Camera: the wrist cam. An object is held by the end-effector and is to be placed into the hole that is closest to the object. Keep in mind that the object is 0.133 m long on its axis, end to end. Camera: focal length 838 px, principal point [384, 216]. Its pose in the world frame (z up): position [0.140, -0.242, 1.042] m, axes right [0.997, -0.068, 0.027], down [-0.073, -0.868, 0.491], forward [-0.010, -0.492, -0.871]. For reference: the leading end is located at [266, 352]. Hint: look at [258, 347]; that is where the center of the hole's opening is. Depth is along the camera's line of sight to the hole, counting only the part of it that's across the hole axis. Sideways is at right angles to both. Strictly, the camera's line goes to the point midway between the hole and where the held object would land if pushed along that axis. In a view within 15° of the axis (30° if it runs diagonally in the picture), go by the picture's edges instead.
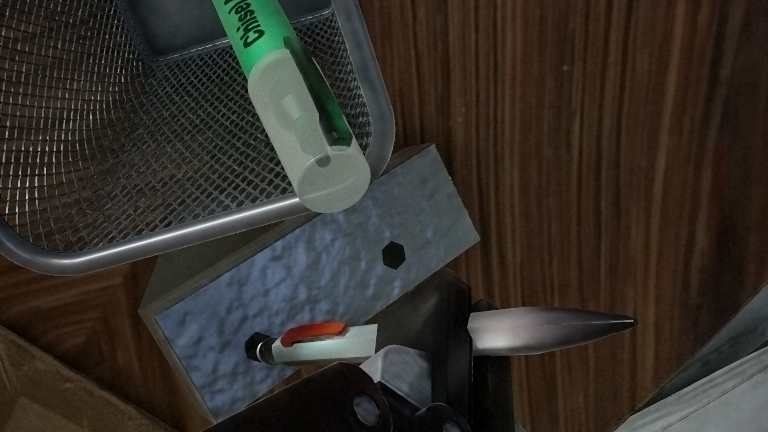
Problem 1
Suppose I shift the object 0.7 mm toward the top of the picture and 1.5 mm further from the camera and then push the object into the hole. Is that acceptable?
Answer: No. Tilt the object's tail end 10° toward the bottom of the picture and 3° nearer to the camera, pivoting on its leading end. Then make that move, and slide it straight in.
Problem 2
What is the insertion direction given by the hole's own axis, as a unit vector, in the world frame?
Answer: [-0.48, -0.42, -0.77]
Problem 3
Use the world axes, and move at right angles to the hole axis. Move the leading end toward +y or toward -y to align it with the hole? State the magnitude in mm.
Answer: 0.5 mm -y
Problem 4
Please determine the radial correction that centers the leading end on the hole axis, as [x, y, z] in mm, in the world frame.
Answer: [1.4, -0.5, -0.7]
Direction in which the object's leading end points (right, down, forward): [-0.56, 0.17, 0.81]
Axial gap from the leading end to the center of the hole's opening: 10.9 mm
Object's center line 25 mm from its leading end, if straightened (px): [298, 363]
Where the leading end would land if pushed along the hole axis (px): [253, 347]
